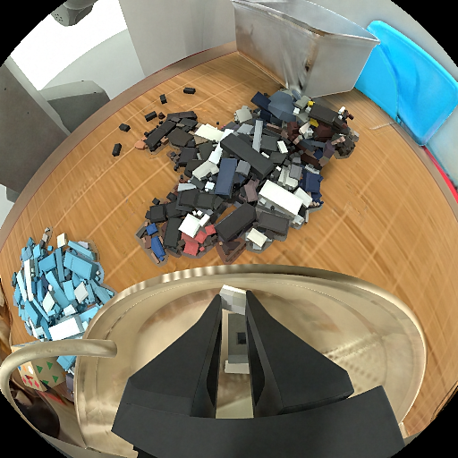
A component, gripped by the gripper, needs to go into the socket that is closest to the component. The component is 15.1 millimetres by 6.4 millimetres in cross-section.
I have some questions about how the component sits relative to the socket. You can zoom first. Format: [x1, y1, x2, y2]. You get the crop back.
[180, 250, 300, 370]
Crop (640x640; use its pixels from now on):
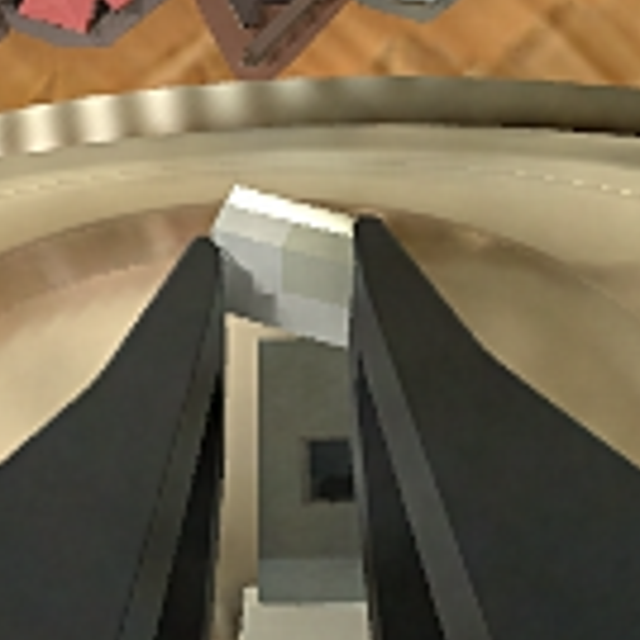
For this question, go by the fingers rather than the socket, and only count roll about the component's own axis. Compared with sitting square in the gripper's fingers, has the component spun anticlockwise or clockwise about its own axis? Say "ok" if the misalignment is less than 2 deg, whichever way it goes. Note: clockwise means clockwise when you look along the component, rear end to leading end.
clockwise
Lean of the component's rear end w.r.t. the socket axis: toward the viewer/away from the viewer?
toward
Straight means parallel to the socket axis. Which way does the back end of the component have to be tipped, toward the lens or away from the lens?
Away from the lens
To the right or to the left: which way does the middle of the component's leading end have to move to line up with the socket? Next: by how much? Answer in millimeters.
12.0 mm right
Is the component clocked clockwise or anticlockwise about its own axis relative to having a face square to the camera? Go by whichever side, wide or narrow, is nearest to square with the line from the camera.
clockwise
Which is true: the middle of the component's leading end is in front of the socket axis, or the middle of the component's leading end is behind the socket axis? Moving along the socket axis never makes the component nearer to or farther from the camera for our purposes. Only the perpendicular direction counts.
behind
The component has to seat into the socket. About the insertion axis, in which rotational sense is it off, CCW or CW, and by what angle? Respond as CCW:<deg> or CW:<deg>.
CW:21
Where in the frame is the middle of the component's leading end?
(291, 308)
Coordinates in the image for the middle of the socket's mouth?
(382, 467)
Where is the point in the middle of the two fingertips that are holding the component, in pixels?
(286, 267)
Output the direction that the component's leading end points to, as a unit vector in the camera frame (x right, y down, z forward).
[0.02, 0.85, 0.52]
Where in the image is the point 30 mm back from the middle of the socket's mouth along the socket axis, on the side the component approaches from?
(399, 313)
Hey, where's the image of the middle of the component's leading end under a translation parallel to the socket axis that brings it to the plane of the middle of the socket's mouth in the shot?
(290, 452)
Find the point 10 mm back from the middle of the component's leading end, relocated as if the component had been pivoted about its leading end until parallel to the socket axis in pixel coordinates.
(292, 244)
